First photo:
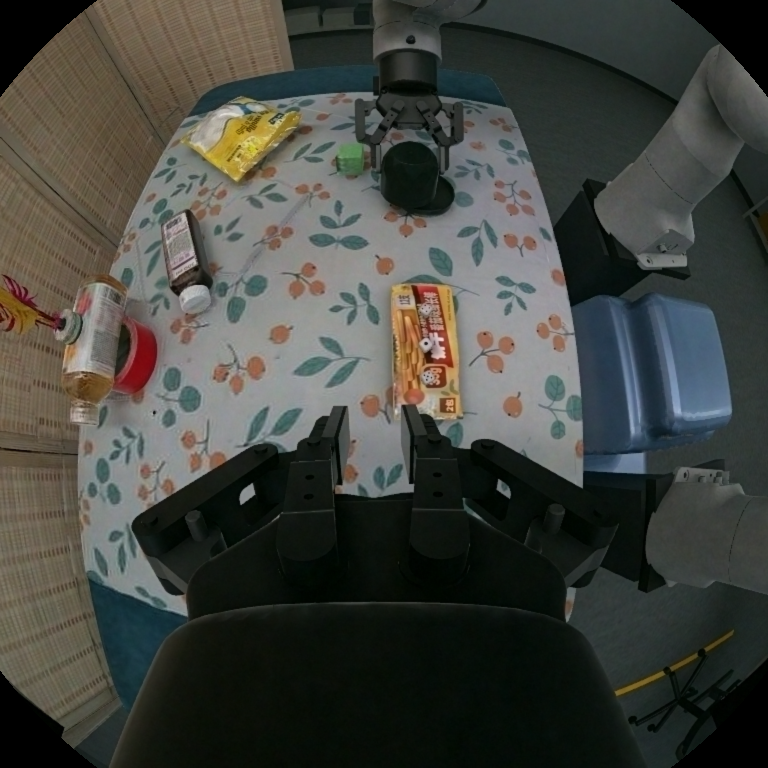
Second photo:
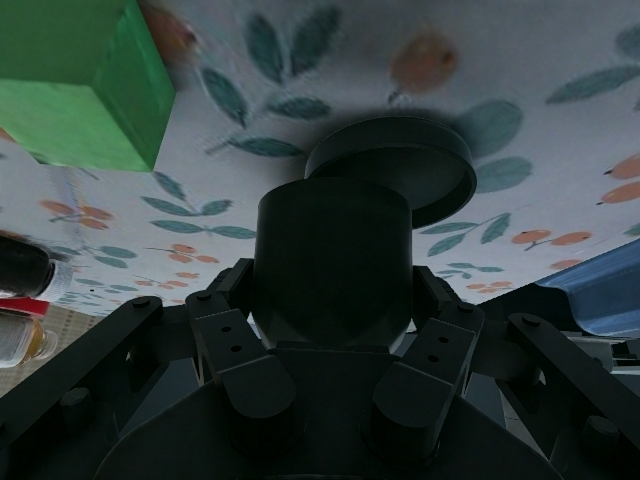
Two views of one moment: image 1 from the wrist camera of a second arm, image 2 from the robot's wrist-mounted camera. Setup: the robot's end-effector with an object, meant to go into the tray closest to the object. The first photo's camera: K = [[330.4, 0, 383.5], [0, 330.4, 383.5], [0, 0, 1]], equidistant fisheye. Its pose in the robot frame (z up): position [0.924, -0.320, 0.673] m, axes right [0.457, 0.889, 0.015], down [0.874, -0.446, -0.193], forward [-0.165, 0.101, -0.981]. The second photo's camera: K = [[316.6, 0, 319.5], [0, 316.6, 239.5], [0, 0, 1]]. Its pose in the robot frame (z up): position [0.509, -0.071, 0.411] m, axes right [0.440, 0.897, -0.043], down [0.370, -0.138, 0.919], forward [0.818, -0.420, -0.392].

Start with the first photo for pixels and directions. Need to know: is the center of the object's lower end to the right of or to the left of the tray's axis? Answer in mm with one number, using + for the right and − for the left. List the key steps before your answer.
Leading end at [408, 188], tray at [425, 190]
Gap along the axis ≈ 9.0 mm
Pushed straight in, it lands at [407, 192]
Its miss has a component of 17.4 px to the left
Scale that way ≈ 0.72 px/mm
Offset = 17.4 / 0.72 = 24.2 mm
So: -24.2

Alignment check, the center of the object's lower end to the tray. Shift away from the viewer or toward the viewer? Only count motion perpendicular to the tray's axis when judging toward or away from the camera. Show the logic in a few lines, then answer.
The first photo: leading end at [408, 188], tray at [425, 190]
The second photo: leading end at [333, 218], tray at [385, 199]
Let g be the gap along the axis, d the offset away from the first photo's camera, and s the offset to the right in the first photo
s ≈ -24.3 mm
In the first photo it looks -1.1 mm out along the axis: 0.71 g + 0.7 d + 0.02 s = -1.1
In the second photo it looks 7.9 mm out along the axis: 0.86 g - 0.47 d + 0.19 s = 7.9
Solving: g = 9.1 mm, d = -10.1 mm
So: Away

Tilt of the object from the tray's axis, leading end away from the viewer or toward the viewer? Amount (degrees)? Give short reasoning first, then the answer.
Leading end at [408, 188]
50 mm back along its center line: [410, 162]
If it were straight, that would be at [410, 161]
The difference has a component of 0.7 px toward the viewer
At about 0.48 px/mm, that's 0.7 / 0.48 = 1.5 mm
Its rear end leans asin(1.5 / 50) = 2° that way, so its leading end points away from the viewer
So: 2° away
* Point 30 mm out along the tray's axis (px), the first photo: [428, 175]
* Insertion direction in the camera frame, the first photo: [-0.01, 0.19, 0.98]
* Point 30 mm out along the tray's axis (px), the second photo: [387, 254]
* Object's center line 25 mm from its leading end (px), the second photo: [332, 264]
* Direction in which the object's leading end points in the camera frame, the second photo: [0.05, -0.93, 0.36]
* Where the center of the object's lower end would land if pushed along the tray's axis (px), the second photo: [334, 202]
